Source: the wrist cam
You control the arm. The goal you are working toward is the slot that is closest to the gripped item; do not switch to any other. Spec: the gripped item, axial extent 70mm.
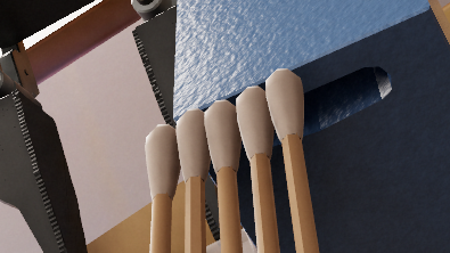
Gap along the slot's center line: 3.1 mm

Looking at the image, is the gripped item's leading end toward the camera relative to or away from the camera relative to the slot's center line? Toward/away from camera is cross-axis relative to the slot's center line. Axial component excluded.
Toward
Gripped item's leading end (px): (225, 102)
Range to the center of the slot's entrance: 14.0 cm
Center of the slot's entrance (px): (313, 111)
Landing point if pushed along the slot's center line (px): (224, 89)
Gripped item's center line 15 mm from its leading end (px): (229, 178)
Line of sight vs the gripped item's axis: 34°

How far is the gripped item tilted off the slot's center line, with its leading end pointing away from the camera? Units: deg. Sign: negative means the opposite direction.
0
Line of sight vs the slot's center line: 35°
